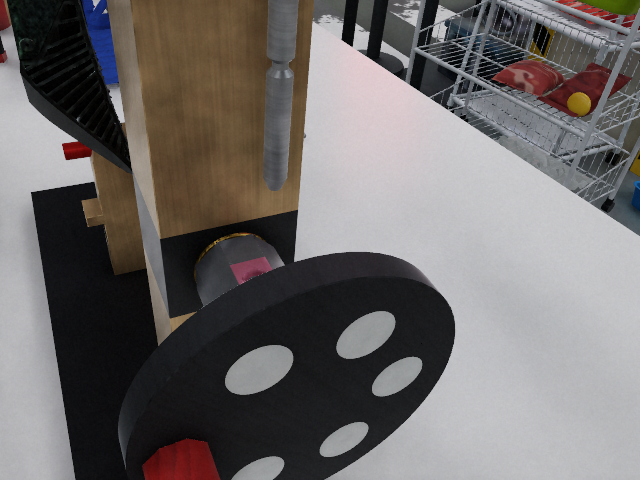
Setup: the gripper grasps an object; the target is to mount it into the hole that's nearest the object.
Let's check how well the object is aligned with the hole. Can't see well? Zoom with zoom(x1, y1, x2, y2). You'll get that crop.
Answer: zoom(130, 50, 420, 340)
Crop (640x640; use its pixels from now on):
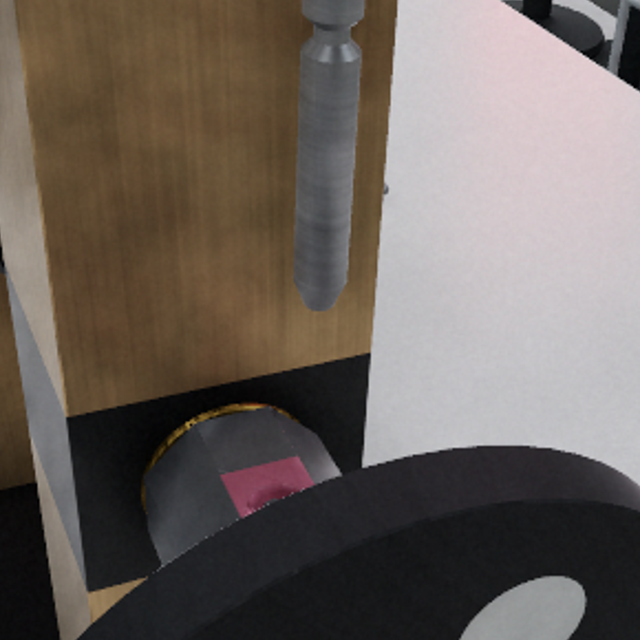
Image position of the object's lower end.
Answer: [318, 304]
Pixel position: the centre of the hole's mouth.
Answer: [281, 505]
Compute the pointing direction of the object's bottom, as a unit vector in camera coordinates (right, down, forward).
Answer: [-0.09, 0.76, 0.64]
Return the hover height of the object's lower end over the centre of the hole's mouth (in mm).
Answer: 31.1 mm
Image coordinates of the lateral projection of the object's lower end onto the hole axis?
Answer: [285, 306]
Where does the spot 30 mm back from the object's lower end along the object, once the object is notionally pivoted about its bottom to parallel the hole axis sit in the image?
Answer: [329, 53]
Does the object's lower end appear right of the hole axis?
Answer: yes
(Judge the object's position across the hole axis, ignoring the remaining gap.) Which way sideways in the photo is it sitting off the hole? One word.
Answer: right
